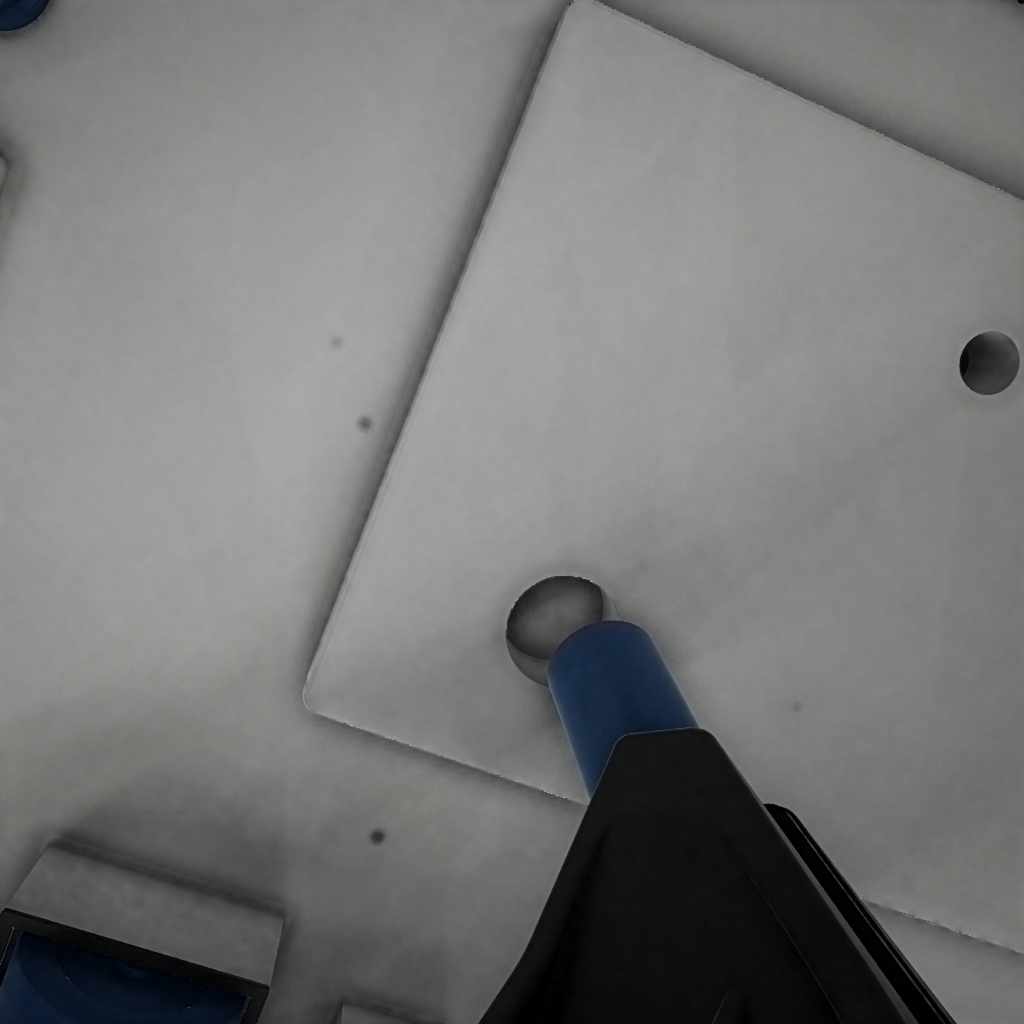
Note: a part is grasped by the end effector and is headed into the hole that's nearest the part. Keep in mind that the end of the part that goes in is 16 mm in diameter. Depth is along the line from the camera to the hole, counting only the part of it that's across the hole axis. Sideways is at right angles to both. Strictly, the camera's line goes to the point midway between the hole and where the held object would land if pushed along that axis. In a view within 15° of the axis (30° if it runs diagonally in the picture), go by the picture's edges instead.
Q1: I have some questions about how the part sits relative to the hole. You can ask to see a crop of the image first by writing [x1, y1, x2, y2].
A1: [410, 550, 720, 860]
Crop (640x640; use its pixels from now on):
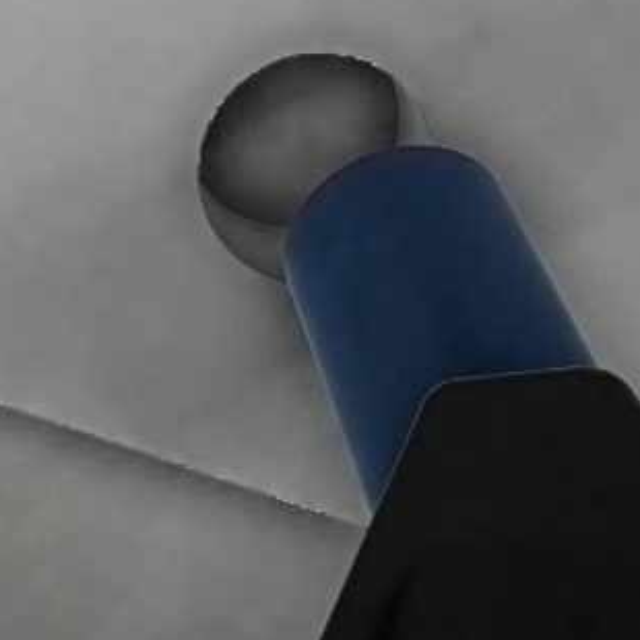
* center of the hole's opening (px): (317, 170)
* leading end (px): (396, 238)
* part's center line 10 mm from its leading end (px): (438, 333)
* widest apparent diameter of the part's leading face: 235 px
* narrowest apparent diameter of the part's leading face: 181 px
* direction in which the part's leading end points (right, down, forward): [-0.19, -0.48, 0.86]
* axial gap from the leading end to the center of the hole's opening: 7.0 mm
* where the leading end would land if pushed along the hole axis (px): (378, 208)

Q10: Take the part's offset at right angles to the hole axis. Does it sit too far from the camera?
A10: Yes.

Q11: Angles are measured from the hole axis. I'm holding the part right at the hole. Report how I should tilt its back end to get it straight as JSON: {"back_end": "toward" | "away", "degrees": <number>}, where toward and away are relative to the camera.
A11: {"back_end": "toward", "degrees": 20.0}

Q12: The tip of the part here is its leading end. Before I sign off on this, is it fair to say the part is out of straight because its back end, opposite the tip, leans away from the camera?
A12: Yes
